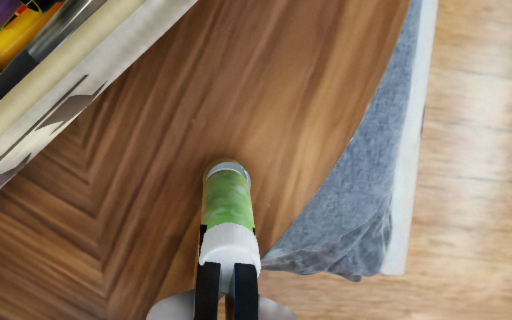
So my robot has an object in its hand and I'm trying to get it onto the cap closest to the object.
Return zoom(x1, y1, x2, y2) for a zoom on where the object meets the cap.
zoom(160, 120, 360, 320)
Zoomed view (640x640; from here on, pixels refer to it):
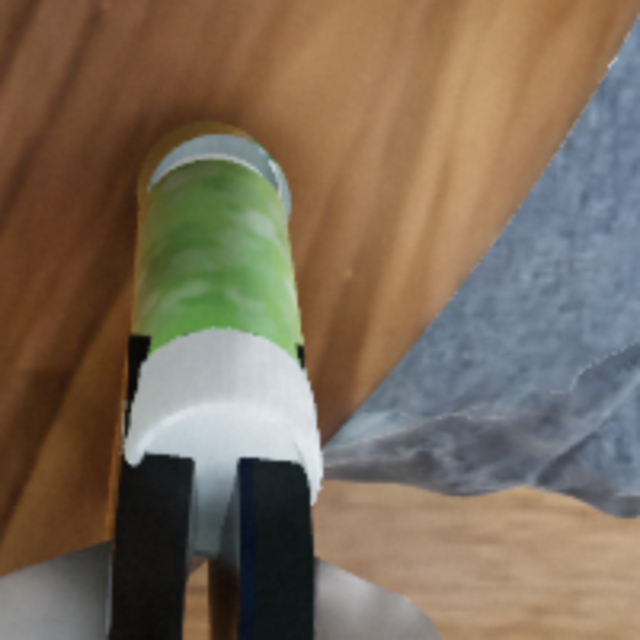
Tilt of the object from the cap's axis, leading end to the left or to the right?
Right
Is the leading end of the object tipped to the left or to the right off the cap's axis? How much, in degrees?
Right, 6.3 degrees
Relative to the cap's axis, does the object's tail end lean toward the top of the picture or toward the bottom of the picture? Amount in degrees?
Down, 17.0 degrees
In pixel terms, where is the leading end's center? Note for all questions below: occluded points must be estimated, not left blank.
(211, 208)
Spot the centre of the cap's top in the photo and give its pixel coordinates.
(212, 199)
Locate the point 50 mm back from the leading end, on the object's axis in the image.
(215, 456)
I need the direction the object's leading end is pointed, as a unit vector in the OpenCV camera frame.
[-0.06, -0.42, 0.90]
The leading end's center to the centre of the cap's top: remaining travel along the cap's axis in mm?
Can't tell exactly when looking along the axis: probably 0 to 19 mm. A look from the side would help.
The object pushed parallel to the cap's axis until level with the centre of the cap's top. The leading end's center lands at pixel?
(208, 203)
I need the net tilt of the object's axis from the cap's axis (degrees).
18.2 degrees
